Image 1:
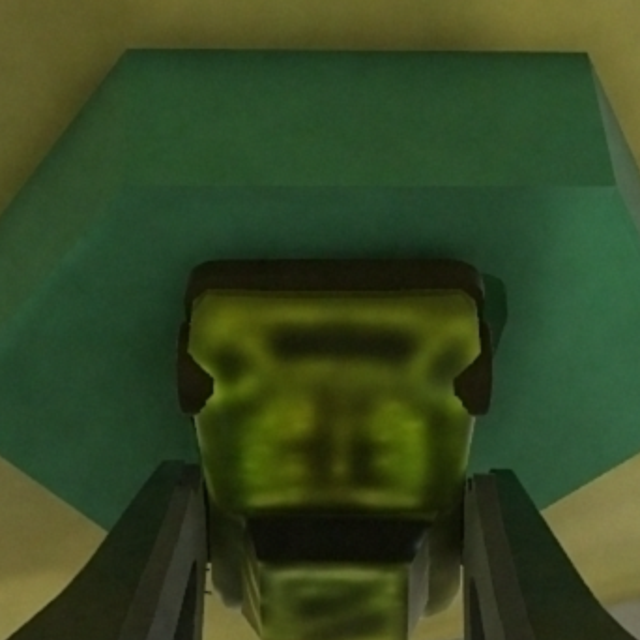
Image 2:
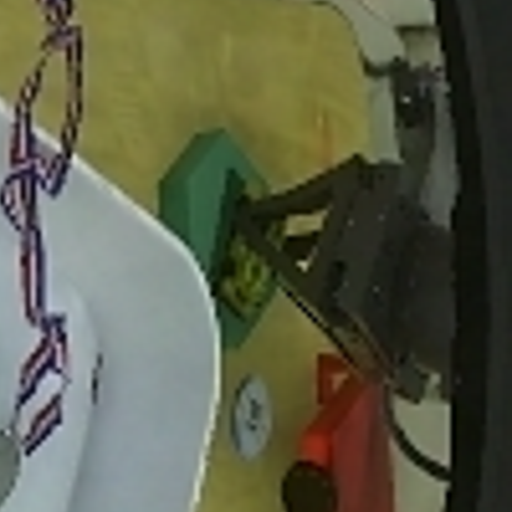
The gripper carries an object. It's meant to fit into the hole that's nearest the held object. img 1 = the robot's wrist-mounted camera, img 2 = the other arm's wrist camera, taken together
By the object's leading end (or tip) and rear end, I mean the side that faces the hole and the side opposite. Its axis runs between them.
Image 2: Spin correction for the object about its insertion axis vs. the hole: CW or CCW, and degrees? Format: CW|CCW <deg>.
CW 6
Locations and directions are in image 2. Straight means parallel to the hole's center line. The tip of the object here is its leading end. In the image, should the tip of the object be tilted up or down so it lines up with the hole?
down
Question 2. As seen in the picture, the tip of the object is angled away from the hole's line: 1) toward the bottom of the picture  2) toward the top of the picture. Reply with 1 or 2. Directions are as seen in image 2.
2
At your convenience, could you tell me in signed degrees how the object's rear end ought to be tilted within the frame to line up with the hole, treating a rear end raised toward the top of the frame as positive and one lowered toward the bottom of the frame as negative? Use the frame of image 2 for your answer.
+9°
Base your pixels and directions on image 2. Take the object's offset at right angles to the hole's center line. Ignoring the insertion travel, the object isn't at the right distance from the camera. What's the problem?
It's too close to the camera.
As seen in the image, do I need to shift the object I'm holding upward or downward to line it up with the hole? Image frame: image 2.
upward
